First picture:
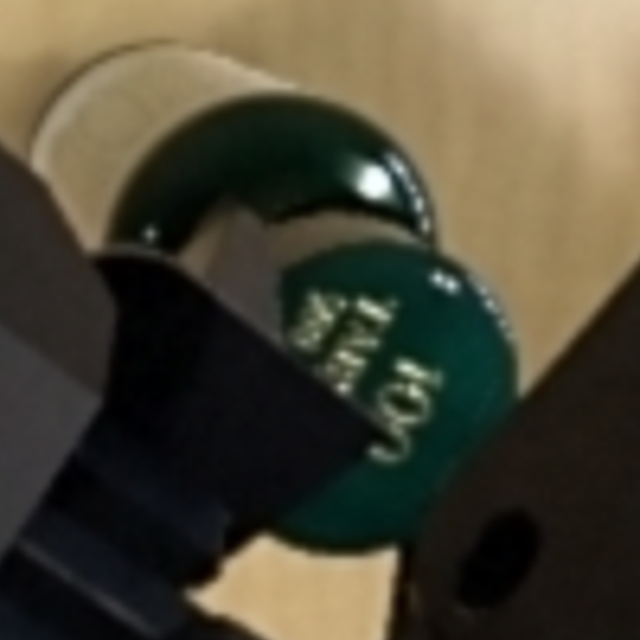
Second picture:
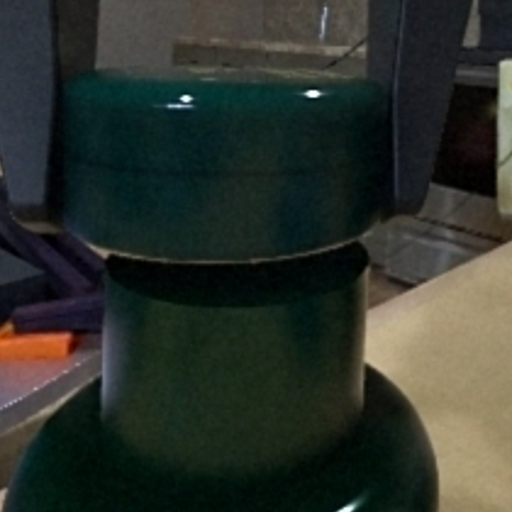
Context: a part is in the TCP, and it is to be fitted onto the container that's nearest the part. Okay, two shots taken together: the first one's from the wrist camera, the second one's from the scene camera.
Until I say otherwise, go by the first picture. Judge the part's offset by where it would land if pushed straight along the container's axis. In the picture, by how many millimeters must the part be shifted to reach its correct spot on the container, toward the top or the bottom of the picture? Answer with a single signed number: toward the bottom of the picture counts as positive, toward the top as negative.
-6 mm
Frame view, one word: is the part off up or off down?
down
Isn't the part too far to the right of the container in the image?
No
